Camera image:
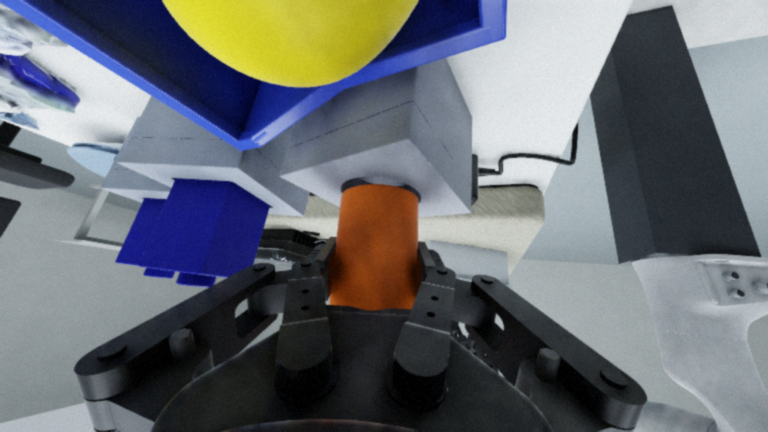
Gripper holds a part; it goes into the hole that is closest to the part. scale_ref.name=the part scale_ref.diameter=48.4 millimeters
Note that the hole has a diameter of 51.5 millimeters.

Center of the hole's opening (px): (380, 196)
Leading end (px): (379, 199)
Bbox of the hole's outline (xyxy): [340, 177, 420, 210]
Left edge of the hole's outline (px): (340, 190)
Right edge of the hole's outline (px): (420, 201)
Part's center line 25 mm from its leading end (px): (377, 238)
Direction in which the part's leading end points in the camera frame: [0.05, -0.95, 0.30]
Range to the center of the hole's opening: 16.1 cm
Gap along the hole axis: 5 mm
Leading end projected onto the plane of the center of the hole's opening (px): (380, 193)

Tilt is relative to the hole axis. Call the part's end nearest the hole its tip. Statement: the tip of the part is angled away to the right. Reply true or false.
false

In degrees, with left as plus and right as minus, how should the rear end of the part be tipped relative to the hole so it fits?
+4°

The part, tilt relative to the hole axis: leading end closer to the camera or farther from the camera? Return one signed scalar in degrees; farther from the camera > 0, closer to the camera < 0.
-1

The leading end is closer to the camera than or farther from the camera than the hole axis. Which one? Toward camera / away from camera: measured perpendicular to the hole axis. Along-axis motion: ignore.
Closer
